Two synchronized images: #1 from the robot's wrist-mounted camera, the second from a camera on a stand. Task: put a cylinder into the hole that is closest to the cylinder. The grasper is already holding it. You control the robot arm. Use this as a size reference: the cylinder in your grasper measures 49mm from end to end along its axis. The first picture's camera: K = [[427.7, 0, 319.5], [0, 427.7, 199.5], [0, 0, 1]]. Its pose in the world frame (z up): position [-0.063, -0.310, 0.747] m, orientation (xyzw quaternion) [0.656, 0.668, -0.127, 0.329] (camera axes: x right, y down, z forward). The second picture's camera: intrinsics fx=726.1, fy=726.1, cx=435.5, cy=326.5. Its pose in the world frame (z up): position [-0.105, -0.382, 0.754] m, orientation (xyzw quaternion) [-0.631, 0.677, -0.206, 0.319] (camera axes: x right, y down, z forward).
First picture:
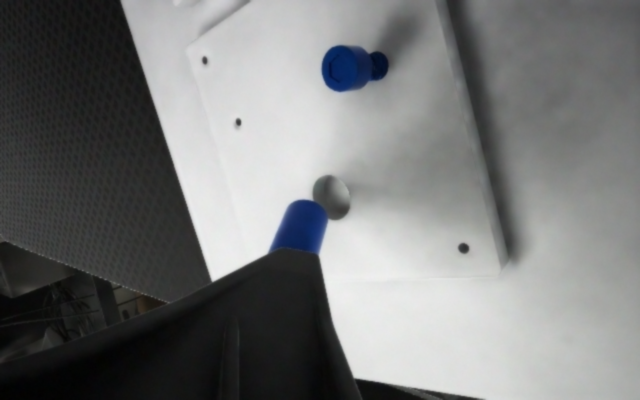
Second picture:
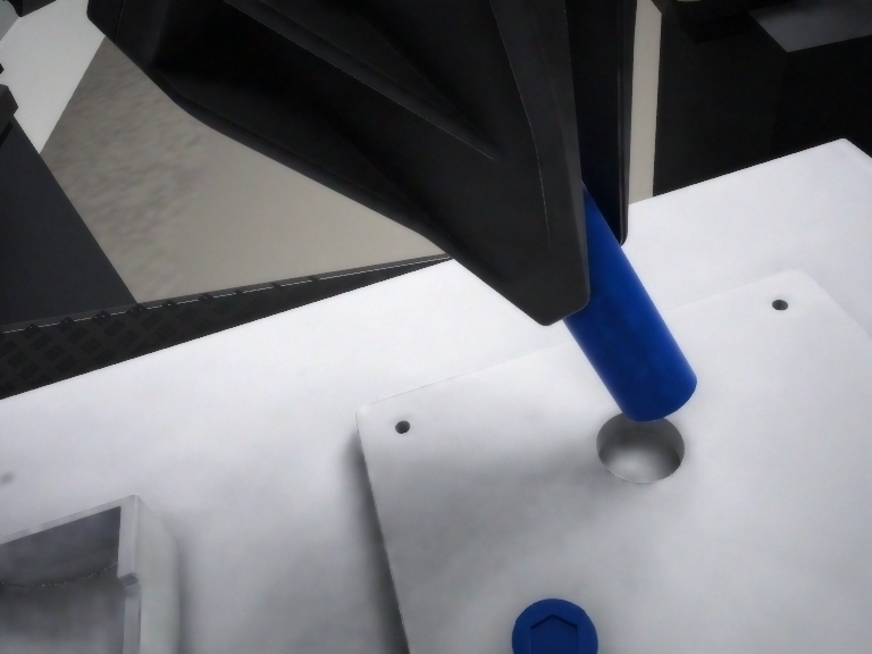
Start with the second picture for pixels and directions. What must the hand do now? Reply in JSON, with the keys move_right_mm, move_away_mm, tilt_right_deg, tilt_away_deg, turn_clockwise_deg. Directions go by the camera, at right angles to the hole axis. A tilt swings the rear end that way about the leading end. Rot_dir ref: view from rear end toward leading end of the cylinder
{"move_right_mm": -3.1, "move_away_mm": -6.1, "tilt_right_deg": 28, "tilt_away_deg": -12, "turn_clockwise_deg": 0}
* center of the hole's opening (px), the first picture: (330, 197)
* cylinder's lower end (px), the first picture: (306, 217)
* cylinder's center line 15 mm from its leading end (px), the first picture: (297, 243)
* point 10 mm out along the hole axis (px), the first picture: (313, 205)
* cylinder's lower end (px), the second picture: (659, 394)
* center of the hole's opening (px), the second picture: (639, 445)
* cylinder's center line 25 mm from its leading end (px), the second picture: (598, 297)
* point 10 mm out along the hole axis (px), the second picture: (641, 415)
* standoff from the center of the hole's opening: 9.2 mm
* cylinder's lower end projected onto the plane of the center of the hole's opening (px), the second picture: (656, 421)
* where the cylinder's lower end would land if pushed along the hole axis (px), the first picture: (322, 209)
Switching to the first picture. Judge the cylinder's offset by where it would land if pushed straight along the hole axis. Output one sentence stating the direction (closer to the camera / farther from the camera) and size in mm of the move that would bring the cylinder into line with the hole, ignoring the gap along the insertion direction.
Move it 6.3 mm closer to the camera.
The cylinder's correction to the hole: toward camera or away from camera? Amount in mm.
Toward camera, 6.3 mm.
